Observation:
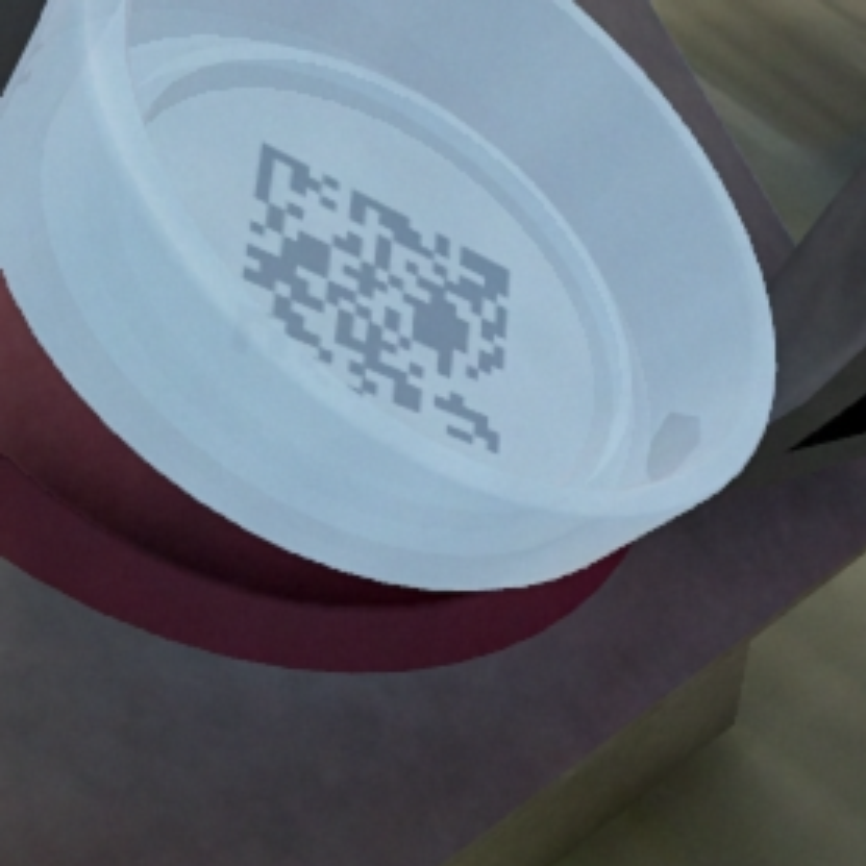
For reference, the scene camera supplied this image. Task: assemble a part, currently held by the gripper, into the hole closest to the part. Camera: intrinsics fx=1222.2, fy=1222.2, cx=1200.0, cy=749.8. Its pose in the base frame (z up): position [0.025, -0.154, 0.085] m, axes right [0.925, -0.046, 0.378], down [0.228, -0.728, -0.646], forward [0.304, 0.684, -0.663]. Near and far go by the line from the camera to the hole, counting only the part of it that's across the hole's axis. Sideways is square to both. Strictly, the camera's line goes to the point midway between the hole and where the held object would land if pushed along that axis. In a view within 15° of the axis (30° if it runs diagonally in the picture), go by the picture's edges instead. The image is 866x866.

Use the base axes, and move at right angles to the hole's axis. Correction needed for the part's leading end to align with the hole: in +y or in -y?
+y
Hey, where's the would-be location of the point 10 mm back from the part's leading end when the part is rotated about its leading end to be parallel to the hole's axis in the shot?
[460, 239]
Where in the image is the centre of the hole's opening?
[314, 314]
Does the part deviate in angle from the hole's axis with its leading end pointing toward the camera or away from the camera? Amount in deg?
toward, 8°
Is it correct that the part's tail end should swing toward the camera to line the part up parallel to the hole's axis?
yes
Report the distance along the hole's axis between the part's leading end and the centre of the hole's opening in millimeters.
11.0 mm
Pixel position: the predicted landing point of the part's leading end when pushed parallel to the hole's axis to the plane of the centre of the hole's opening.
[302, 385]
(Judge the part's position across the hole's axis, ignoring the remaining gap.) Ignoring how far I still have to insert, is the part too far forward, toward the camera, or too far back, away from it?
It's too far forward.
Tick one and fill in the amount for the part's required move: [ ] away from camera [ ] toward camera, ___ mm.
Away from camera, 4.3 mm
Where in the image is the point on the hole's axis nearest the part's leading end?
[390, 238]
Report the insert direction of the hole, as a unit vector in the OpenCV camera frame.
[-0.80, 0.17, 0.58]
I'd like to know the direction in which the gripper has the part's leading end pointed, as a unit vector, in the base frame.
[-0.56, 0.18, -0.81]
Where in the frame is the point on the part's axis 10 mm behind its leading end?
[479, 227]
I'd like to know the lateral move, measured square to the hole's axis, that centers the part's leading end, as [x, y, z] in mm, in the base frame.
[-0.8, 4.2, 2.2]
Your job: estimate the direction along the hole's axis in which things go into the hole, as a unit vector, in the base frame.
[-0.52, 0.31, -0.79]
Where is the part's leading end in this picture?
[377, 315]
